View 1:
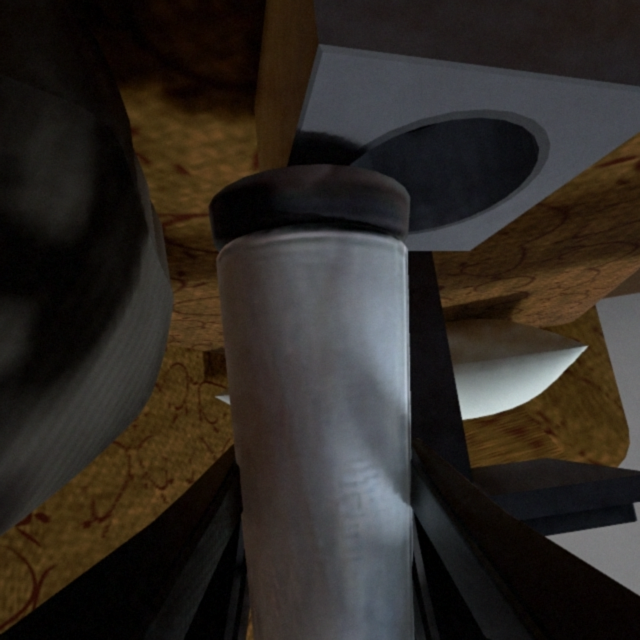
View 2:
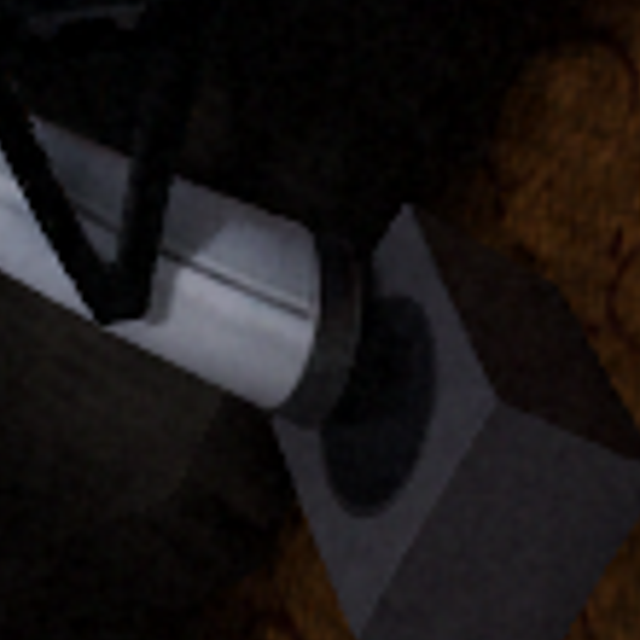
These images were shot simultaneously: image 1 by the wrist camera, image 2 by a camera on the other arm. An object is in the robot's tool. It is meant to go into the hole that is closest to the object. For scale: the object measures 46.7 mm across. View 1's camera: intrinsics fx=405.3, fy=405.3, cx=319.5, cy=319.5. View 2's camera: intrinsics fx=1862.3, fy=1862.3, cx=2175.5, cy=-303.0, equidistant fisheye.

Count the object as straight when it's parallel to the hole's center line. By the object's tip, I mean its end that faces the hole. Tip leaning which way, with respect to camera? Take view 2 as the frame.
Toward the camera.
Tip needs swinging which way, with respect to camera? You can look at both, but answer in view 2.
Away from the camera.
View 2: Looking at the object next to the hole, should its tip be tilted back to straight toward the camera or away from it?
Its tip should be tilted back away from the camera.
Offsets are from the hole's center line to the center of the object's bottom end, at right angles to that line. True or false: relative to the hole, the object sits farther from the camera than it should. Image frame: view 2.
True
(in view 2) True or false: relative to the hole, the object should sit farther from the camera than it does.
False
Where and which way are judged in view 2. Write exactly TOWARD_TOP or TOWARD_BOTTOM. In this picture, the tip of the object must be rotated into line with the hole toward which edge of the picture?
TOWARD_BOTTOM
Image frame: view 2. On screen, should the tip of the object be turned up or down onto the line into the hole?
down
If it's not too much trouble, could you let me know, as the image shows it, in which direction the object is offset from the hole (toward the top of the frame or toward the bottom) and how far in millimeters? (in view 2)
Toward the top of the frame, 9.6 mm
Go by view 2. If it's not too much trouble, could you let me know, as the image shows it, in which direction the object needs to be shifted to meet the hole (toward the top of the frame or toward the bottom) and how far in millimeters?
Toward the bottom of the frame, 9.6 mm
